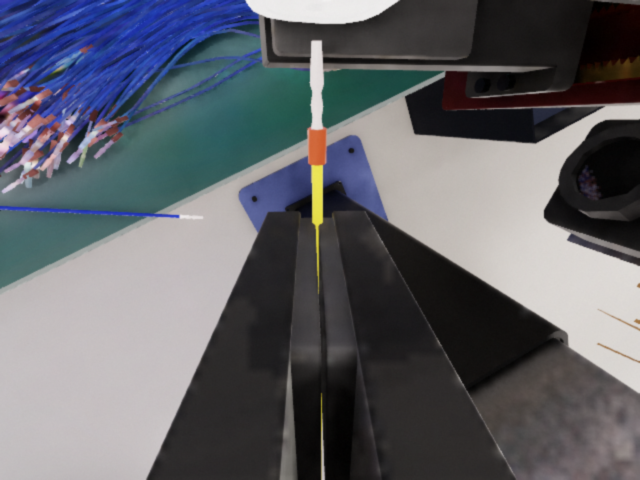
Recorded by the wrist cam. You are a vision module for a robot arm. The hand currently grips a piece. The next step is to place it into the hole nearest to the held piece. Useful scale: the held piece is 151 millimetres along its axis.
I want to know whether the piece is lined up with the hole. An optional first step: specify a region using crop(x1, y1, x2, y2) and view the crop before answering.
crop(200, 0, 430, 230)
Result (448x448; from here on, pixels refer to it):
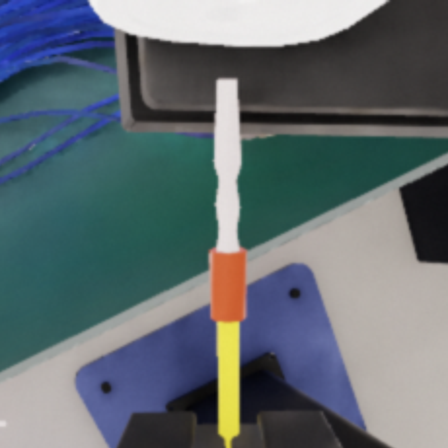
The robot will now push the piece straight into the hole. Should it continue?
No. Tilt the piece's back end 10.0° to the near side, pivoting on its leading end. Move the piece 1 mm to the near side. Then guide it straight in.
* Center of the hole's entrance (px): (227, 19)
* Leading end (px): (227, 79)
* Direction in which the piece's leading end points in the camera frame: [0.00, -0.85, -0.52]
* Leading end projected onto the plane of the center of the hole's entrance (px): (226, 22)
